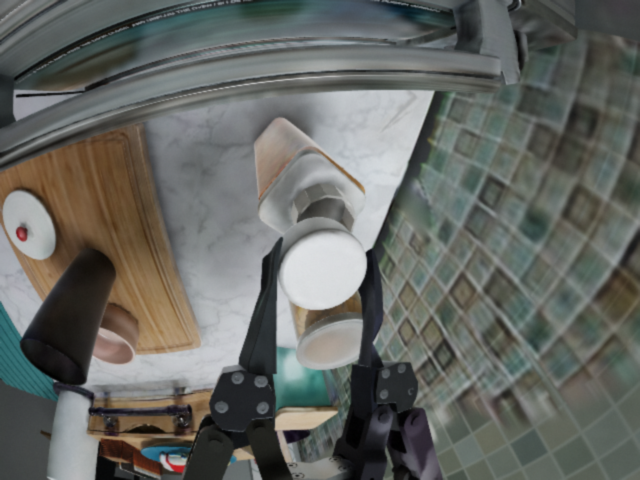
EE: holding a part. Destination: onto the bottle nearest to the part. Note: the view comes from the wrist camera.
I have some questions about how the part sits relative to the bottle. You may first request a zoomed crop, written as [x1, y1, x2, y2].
[220, 170, 380, 330]
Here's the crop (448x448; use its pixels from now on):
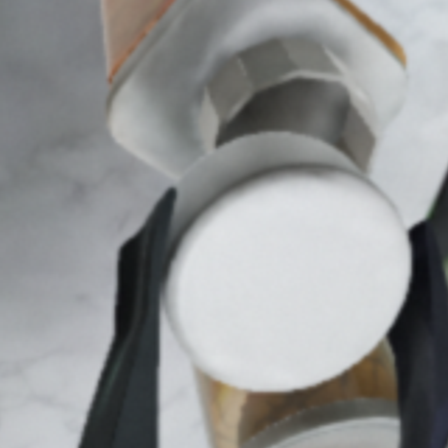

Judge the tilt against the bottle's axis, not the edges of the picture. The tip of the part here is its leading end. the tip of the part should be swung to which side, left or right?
right

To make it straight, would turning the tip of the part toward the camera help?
Yes

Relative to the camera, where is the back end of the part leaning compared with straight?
Toward the camera

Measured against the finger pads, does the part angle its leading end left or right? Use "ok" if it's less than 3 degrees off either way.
ok
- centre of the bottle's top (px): (298, 151)
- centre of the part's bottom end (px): (265, 240)
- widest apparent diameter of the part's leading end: 229 px
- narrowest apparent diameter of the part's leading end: 199 px
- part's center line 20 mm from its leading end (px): (295, 293)
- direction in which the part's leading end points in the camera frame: [-0.26, -0.37, 0.89]
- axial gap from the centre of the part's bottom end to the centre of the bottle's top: 0.0231 m
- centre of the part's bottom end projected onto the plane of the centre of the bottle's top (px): (240, 173)
